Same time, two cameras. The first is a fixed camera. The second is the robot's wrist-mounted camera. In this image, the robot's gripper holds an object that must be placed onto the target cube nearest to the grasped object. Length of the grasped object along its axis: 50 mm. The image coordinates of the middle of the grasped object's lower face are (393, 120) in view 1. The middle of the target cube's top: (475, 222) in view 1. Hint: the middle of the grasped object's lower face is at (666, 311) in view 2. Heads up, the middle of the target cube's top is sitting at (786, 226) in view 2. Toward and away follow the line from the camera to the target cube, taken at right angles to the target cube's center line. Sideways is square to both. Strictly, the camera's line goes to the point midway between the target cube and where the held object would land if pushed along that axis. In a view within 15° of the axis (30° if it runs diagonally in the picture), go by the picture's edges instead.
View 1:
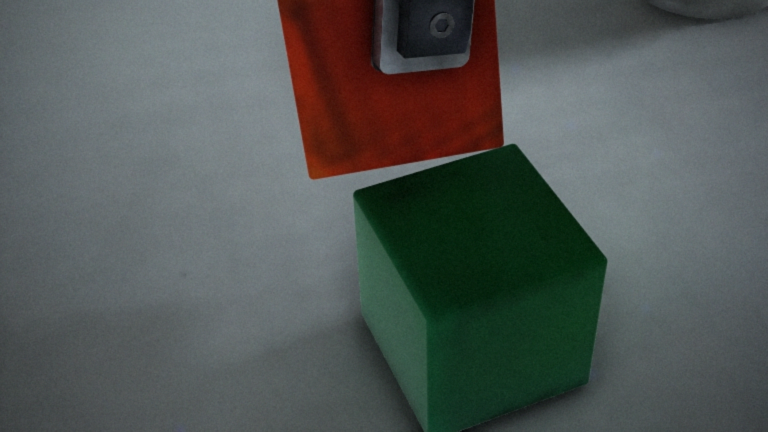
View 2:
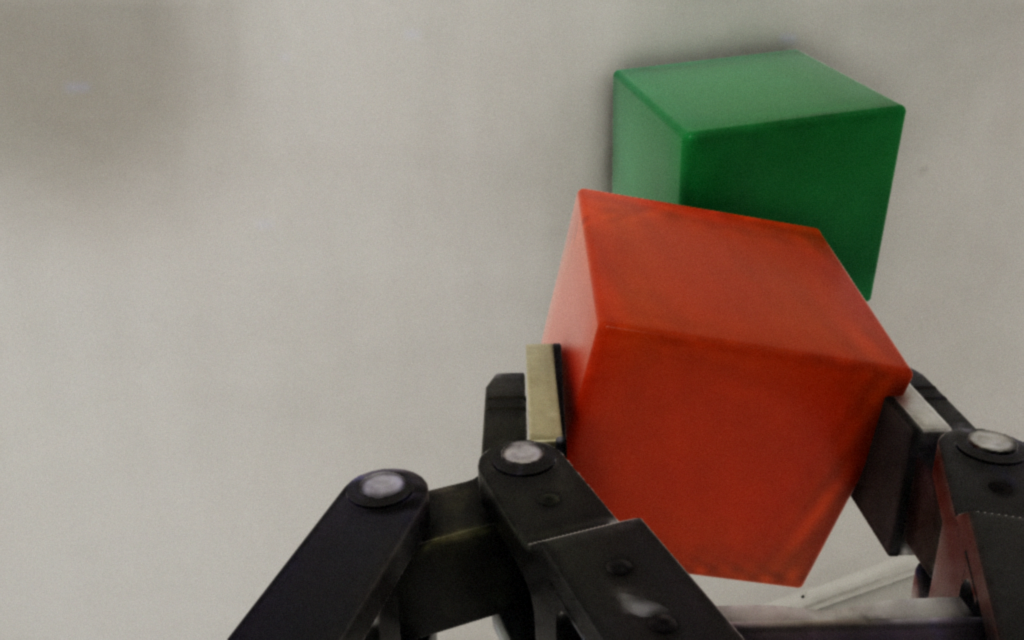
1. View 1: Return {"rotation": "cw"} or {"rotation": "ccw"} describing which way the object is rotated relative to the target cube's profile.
{"rotation": "cw"}
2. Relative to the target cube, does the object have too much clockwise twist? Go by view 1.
Yes.
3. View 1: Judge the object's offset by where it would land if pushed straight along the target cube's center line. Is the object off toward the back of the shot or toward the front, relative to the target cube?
Toward the back
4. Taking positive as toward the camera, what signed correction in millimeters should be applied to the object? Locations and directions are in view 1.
+25.9 mm
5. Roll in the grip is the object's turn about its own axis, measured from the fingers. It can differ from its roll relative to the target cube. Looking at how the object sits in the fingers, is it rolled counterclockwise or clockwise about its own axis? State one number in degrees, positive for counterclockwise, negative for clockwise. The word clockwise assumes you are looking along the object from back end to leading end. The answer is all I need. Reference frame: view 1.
-12
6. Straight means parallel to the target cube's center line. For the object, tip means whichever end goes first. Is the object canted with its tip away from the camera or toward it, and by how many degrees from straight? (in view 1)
Tip toward the camera, 11°
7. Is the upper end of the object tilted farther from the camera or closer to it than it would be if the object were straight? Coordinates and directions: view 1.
farther
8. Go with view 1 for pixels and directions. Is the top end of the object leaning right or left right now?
Left
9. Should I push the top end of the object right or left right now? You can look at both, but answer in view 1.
Right
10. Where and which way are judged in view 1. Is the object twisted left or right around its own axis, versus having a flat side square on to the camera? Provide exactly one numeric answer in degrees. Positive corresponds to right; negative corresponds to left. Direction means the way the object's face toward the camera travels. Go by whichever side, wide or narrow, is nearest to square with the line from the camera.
+5
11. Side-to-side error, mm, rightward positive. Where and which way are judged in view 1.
-21.4 mm
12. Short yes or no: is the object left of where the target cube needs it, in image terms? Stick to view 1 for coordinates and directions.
Yes
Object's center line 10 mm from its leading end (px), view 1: (389, 86)
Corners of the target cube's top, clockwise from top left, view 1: (350, 188), (515, 139), (611, 259), (428, 321)
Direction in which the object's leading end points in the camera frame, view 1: [0.12, 0.84, 0.54]
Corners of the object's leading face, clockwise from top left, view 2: (578, 185), (820, 226), (742, 417), (529, 386)
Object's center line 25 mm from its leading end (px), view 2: (686, 381)
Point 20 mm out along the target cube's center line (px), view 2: (832, 267)
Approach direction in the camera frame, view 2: [-0.20, -0.51, 0.84]
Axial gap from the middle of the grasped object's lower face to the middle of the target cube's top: 12.8 mm
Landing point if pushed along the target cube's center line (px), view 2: (646, 282)
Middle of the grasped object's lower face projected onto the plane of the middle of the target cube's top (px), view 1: (394, 157)
